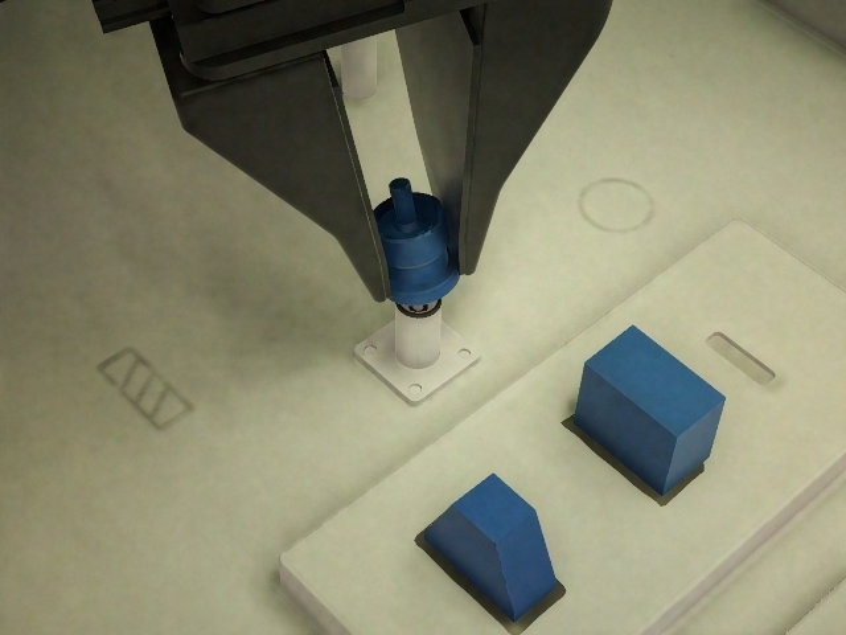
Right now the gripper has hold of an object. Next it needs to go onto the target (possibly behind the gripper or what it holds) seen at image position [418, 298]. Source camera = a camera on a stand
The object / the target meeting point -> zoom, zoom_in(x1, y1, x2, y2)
zoom_in(330, 100, 550, 320)
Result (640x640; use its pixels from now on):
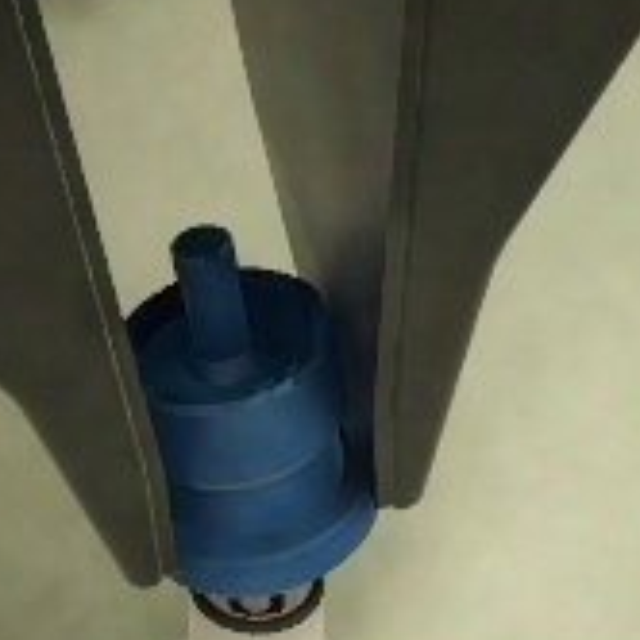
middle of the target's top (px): (256, 576)
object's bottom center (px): (262, 521)
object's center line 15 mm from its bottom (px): (221, 336)
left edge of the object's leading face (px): (144, 534)
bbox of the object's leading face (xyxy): [145, 442, 380, 604]
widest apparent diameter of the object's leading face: 240 px
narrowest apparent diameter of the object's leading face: 157 px
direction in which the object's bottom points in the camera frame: [0.16, 0.72, 0.68]
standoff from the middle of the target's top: 3 mm
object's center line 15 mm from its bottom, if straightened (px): (266, 352)
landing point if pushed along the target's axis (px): (261, 554)
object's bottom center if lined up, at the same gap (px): (257, 544)

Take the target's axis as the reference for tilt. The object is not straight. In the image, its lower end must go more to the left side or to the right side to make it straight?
left

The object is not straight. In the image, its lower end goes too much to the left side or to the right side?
right

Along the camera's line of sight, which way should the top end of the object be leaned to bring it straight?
Toward the camera

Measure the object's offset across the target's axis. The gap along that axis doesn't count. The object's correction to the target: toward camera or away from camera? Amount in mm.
Toward camera, 2 mm.
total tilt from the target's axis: 12 degrees
